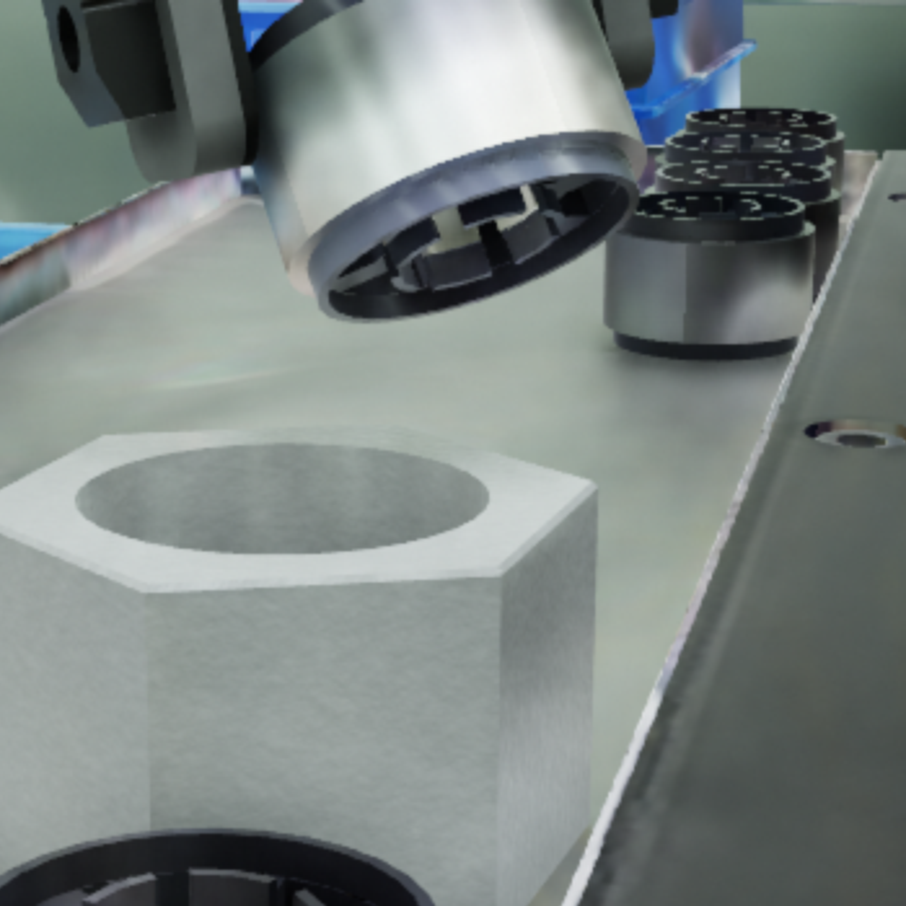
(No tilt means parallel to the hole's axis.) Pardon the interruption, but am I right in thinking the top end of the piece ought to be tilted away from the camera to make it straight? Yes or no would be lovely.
No

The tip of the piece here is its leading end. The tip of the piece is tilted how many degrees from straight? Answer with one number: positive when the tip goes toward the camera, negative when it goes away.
+29°

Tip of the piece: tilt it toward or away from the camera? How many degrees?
Away, 29°

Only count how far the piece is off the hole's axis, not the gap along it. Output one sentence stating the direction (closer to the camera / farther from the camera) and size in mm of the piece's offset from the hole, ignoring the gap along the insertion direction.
The piece is 16.5 mm farther from the camera.

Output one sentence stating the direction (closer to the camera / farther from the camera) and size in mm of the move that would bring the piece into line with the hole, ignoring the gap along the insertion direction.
Move it 16.5 mm closer to the camera.

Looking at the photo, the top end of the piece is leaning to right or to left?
left

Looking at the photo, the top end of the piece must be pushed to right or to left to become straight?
right

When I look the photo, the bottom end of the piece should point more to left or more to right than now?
left

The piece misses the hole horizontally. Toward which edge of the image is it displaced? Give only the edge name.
right
